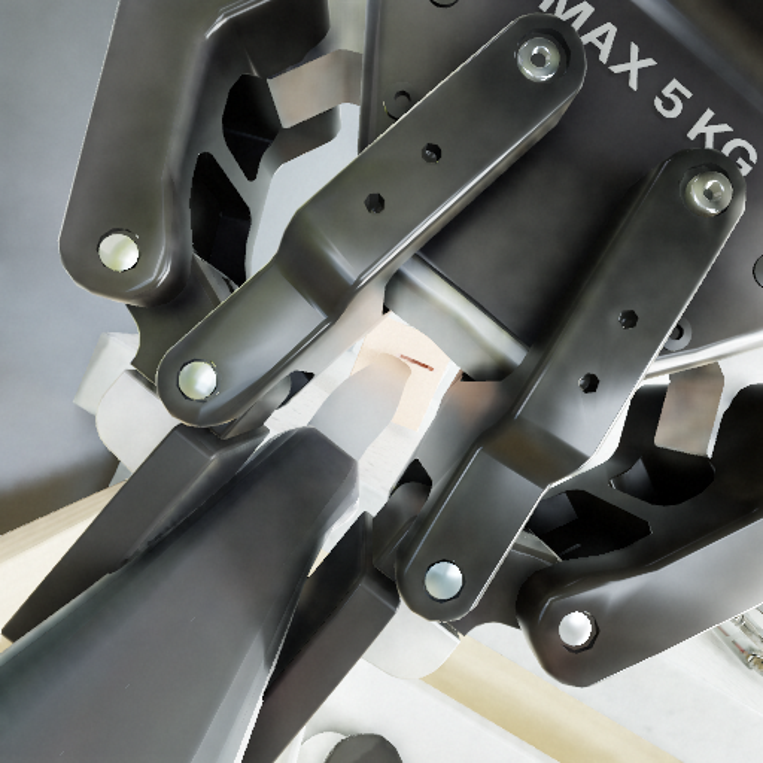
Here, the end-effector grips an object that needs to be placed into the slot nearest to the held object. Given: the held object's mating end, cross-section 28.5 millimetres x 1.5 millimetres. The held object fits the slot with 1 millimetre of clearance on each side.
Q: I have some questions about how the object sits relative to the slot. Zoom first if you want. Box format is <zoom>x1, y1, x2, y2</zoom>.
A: <zoom>340, 290, 490, 440</zoom>
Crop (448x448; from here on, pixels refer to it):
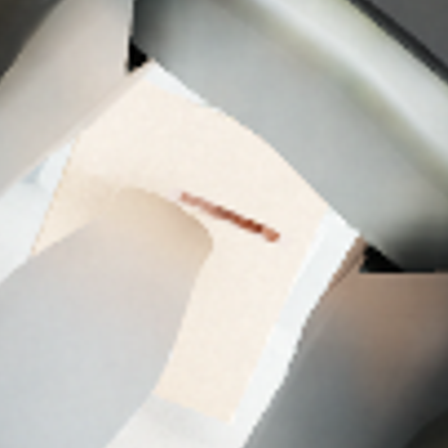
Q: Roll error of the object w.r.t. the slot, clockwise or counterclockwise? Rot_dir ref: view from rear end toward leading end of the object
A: clockwise
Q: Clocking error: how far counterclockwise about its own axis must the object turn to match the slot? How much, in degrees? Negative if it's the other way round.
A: 8
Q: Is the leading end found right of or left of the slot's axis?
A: left
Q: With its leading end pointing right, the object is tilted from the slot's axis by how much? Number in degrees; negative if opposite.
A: 14
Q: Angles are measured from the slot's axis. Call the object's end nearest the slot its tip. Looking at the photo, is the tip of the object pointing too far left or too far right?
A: It's pointing too far right.
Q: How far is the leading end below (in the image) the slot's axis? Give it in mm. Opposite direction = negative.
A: -3.2
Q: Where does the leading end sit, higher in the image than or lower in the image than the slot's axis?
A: higher
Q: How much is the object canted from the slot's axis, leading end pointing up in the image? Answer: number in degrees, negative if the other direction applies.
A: 6
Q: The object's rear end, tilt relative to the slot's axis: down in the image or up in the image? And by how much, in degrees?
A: down, 6 degrees
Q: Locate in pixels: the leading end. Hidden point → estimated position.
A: (176, 206)
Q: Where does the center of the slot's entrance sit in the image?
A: (230, 217)
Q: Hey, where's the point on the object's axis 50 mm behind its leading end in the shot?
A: (146, 249)
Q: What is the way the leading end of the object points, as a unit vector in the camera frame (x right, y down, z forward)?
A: [0.19, -0.26, 0.95]
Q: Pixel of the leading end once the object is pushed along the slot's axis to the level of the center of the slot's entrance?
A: (175, 206)
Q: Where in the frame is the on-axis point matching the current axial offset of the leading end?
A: (230, 217)
